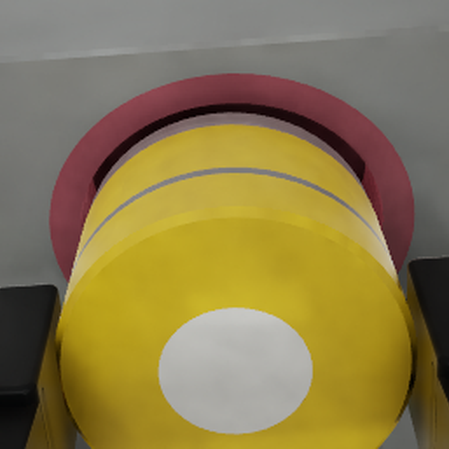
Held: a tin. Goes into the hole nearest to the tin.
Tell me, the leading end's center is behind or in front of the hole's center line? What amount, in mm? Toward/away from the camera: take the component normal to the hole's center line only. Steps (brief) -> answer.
Leading end at (230, 247), hole at (231, 233)
Gap along the axis ≈ 7.3 mm
Pushed straight in, it lands at (228, 213)
Its miss has a component of 20.2 px toward the viewer
Scale that way ≈ 5.71 px/mm
Offset = 20.2 / 5.71 = 3.5 mm
Answer: 3.5 mm in front

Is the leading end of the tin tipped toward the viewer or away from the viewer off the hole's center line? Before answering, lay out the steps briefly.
If it were straight, the tin would be seen about 40° from end-on
It's seen about 29° from end-on
Its rear end leans 40 - 29 = 11° toward the viewer, so its leading end points away from the viewer
Answer: Away
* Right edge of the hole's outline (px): (383, 226)
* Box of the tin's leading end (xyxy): [86, 112, 375, 365]
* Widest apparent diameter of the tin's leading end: 289 px
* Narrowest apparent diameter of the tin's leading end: 253 px
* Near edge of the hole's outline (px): (225, 103)
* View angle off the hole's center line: 39°
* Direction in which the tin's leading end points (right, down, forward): [0.01, -0.44, 0.90]
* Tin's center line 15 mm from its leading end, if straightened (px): (234, 329)
